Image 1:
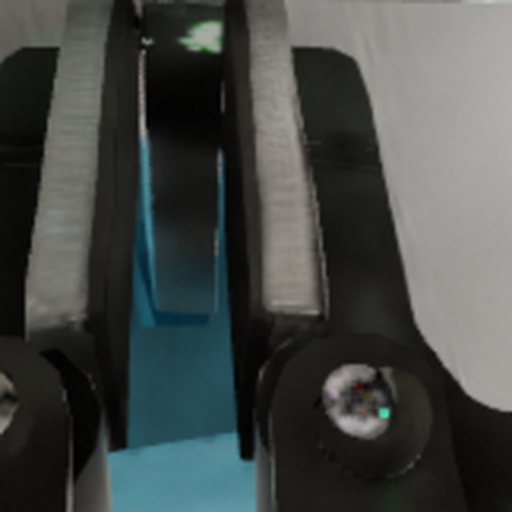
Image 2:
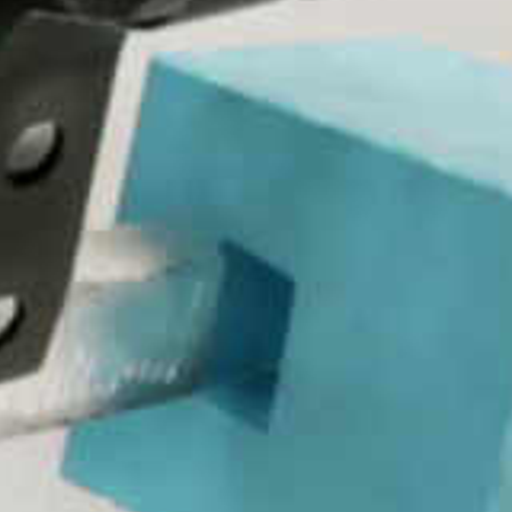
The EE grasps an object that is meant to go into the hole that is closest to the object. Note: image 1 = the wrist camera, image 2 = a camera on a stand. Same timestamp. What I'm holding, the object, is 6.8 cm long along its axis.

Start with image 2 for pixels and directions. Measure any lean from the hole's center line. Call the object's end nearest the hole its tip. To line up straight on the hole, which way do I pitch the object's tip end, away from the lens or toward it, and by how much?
Away from the lens, 6°
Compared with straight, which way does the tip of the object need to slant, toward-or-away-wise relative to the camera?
Away from the camera
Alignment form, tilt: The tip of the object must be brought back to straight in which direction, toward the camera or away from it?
The tip must be brought back 6° away from the camera.
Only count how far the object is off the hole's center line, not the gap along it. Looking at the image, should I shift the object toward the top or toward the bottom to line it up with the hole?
Shift it toward the bottom of the image.
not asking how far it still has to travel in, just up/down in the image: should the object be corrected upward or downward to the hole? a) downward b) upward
a
